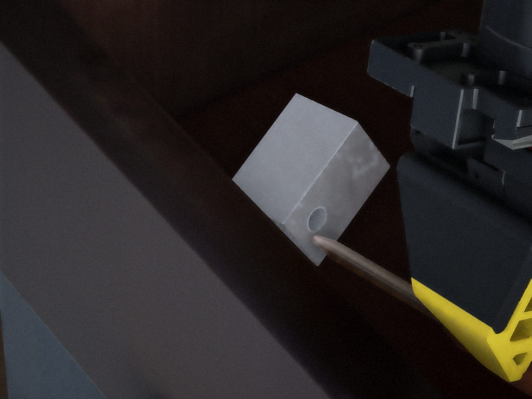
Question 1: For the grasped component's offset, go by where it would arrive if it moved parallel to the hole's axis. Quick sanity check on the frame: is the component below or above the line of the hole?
Below
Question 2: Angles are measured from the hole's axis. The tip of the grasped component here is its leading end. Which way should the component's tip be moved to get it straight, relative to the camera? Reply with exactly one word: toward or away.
toward
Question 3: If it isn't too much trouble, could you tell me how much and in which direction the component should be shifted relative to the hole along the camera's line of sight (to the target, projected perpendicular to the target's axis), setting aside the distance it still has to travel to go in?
2.1 mm toward the camera
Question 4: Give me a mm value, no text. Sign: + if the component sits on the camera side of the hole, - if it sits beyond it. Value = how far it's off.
-2.1
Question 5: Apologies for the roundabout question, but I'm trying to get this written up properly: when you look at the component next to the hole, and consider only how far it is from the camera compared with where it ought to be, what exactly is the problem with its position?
It's too far from the camera
